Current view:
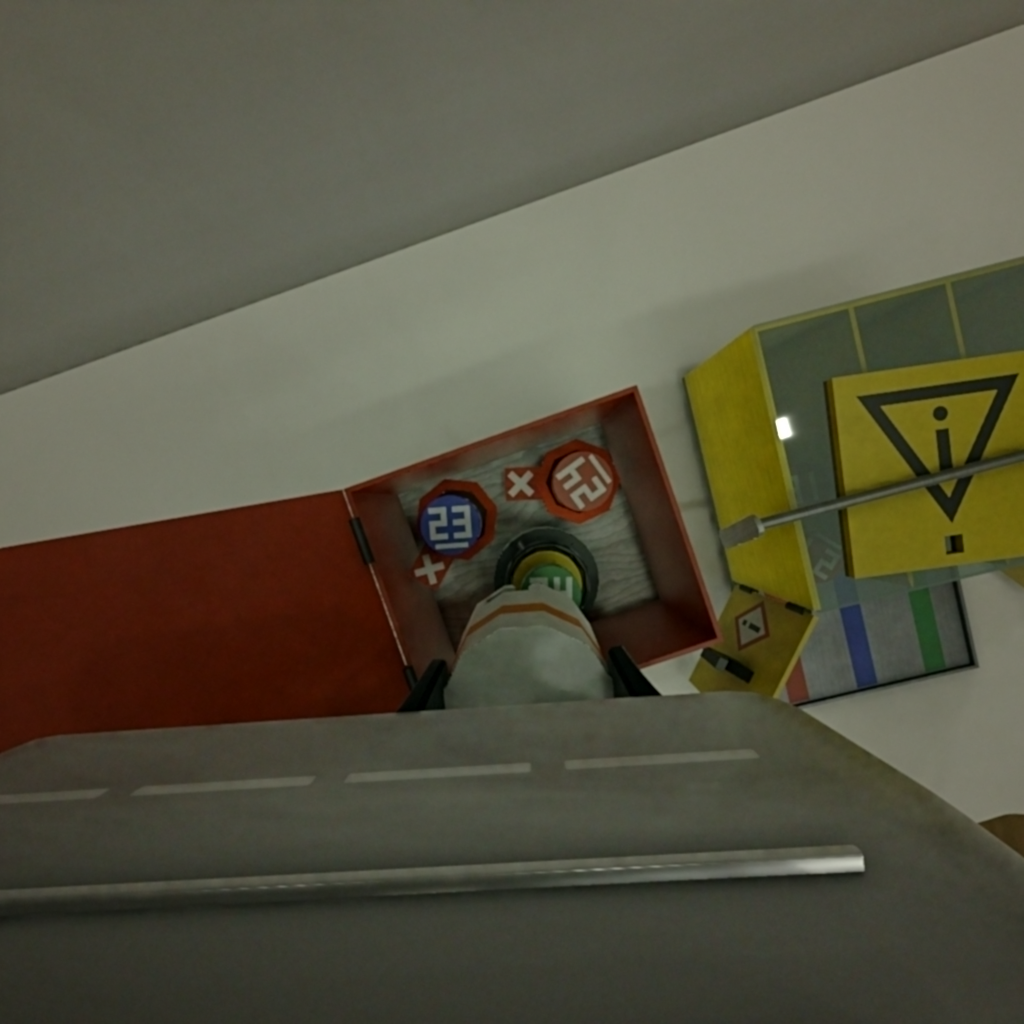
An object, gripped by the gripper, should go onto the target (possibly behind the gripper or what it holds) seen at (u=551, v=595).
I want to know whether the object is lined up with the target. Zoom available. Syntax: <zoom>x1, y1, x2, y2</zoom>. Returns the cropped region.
<zoom>420, 500, 660, 740</zoom>
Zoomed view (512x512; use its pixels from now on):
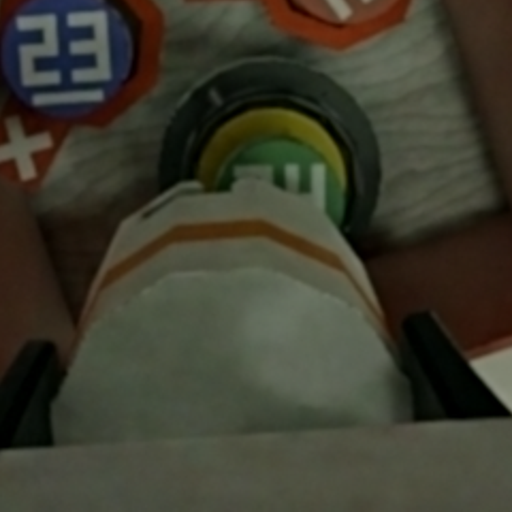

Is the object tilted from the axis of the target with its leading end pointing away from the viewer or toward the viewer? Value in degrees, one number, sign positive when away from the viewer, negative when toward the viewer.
-5

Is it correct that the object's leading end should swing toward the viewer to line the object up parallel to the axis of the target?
No

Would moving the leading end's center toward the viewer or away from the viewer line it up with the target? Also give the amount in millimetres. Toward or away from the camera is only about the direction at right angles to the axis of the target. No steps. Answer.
Toward, 16.7 mm

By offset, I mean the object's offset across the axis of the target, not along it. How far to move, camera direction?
16.7 mm toward the camera.

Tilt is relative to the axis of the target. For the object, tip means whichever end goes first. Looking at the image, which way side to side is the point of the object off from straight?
Right

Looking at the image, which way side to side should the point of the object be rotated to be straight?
Left
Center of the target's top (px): (279, 204)
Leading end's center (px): (229, 308)
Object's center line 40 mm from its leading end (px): (232, 413)
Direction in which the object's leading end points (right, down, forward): [0.03, -0.13, 0.99]
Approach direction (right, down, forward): [0.01, -0.03, 1.00]
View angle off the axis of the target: 15 deg
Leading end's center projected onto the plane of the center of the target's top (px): (227, 280)
